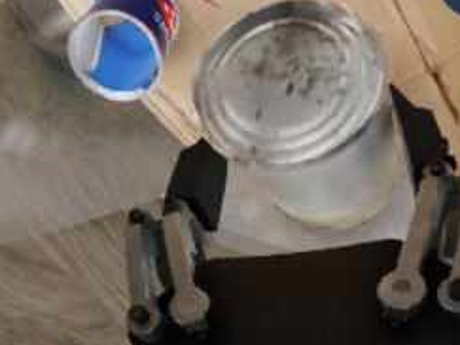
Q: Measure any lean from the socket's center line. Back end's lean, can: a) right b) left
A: b
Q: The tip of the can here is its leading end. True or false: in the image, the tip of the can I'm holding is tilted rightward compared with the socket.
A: True
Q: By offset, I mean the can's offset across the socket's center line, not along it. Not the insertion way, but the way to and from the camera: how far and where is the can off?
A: 8.3 mm too close to the camera
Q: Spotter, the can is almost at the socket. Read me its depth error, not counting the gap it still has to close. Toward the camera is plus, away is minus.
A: +8.3 mm
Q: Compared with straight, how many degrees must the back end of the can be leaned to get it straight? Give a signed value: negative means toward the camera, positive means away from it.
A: +6.9°
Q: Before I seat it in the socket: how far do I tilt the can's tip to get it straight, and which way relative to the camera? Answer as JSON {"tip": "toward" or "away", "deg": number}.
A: {"tip": "toward", "deg": 6.9}
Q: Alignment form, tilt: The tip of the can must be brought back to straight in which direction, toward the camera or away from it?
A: The tip must be brought back 6.9° toward the camera.
